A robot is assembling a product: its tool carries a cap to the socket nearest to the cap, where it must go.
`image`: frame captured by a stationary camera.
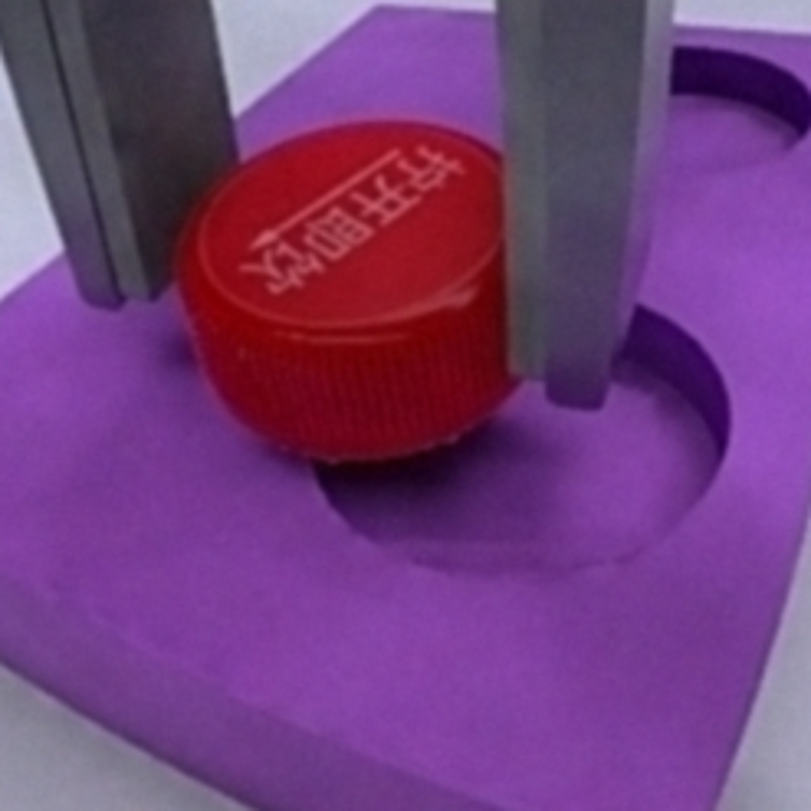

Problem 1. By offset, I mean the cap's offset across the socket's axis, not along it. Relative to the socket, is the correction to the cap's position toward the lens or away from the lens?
Toward the lens
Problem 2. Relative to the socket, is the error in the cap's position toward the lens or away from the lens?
Away from the lens
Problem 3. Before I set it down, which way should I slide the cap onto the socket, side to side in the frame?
Right
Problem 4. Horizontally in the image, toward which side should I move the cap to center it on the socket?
The right.
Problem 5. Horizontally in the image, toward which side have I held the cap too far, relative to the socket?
The left.
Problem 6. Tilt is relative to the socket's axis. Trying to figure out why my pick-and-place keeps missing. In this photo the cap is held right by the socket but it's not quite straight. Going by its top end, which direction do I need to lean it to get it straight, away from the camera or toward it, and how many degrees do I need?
Away from the camera, 6.3°
